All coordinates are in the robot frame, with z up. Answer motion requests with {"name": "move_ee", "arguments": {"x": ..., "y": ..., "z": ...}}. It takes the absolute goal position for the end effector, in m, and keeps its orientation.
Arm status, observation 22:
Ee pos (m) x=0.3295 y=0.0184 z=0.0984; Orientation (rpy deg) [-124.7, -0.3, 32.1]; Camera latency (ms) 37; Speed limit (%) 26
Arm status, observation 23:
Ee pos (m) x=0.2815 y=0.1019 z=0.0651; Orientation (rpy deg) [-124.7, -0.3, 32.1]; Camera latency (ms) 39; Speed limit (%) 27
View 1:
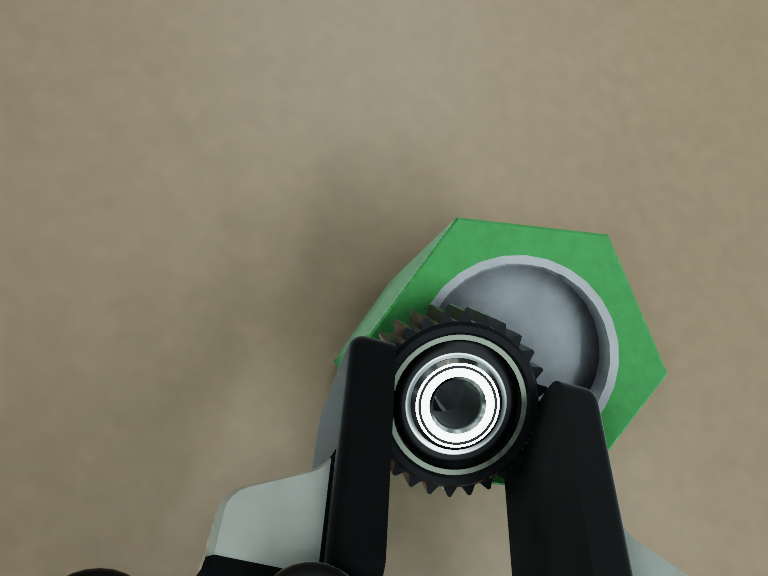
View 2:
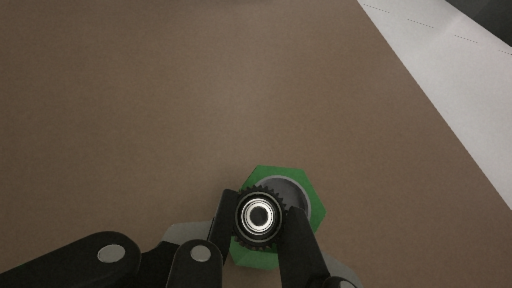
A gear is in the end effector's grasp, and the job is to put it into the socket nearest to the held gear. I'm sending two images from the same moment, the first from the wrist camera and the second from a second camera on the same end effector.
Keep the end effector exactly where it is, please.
{"name": "move_ee", "arguments": {"x": 0.2815, "y": 0.1019, "z": 0.0651}}
